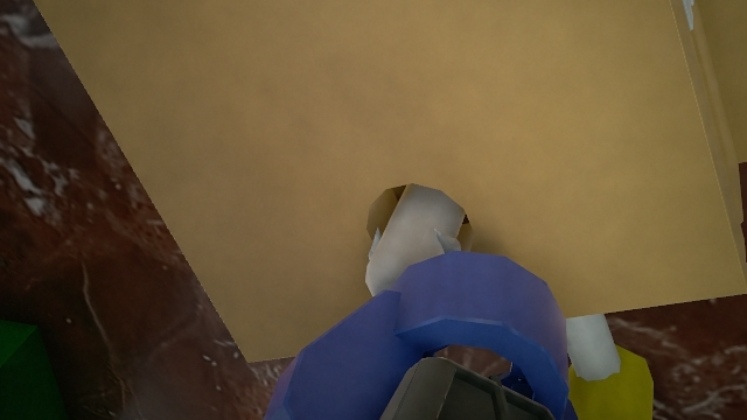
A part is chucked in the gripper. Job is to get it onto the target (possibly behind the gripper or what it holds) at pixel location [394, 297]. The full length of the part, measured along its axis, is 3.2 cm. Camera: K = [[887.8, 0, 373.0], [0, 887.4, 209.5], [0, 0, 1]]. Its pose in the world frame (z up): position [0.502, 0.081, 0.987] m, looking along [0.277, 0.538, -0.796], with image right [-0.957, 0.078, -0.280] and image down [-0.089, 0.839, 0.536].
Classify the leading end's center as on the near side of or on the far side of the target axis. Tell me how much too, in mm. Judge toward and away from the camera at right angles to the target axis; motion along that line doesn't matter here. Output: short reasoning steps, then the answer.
Leading end at [470, 325], target at [394, 297]
Gap along the axis ≈ 2.8 mm
Pushed straight on, it lands at [475, 309]
Its miss has a component of 17.0 px to the near side
Scale that way ≈ 6.27 px/mm
Offset = 17.0 / 6.27 = 2.7 mm
So: Near side, 2.7 mm
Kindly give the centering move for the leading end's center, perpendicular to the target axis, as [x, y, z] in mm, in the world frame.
[10.0, -0.3, 0.0]
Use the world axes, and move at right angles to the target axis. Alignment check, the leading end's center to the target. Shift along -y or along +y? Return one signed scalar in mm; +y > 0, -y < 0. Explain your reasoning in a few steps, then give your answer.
Move right ≈ -9.6 mm, along [-0.95, 0.30, 0.00]
Move to the far side ≈ 2.7 mm, along [0.30, 0.95, 0.00]
y: -9.6 × 0.3 + 2.7 × 0.95 = -0.3 mm
So: -0.3
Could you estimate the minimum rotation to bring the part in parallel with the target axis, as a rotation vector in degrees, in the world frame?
[-2, 8, 0]
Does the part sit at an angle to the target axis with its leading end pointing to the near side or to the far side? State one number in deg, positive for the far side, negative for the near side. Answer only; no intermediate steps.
4
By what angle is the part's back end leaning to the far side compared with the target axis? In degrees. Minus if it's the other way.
-4
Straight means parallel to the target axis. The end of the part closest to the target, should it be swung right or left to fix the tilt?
It should be swung right.
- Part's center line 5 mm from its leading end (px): [468, 353]
